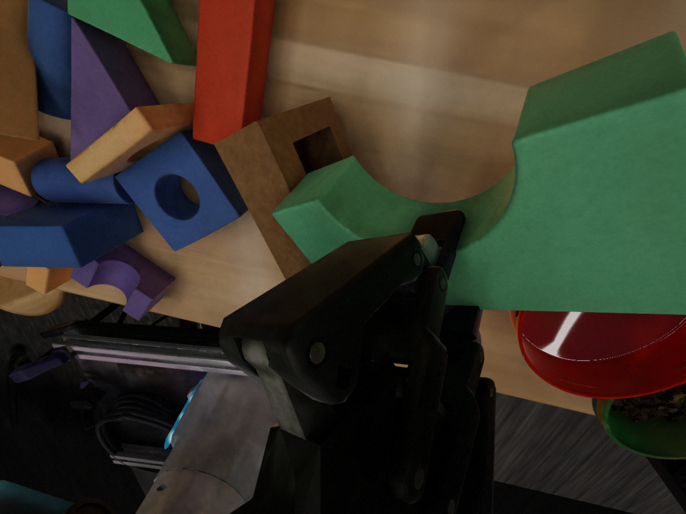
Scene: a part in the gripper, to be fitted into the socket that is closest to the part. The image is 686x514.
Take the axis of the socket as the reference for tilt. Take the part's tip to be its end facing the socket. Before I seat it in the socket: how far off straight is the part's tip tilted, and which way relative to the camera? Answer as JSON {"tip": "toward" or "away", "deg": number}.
{"tip": "away", "deg": 4}
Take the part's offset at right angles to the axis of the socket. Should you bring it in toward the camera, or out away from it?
Out away from it
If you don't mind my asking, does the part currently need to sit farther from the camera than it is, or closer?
farther
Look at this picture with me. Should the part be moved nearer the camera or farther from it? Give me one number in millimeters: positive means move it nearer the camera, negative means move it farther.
-25 mm
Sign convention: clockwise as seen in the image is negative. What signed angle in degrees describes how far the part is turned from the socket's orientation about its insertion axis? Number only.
13
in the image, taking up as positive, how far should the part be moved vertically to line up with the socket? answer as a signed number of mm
+30 mm
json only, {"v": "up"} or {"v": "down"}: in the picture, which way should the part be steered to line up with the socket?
{"v": "up"}
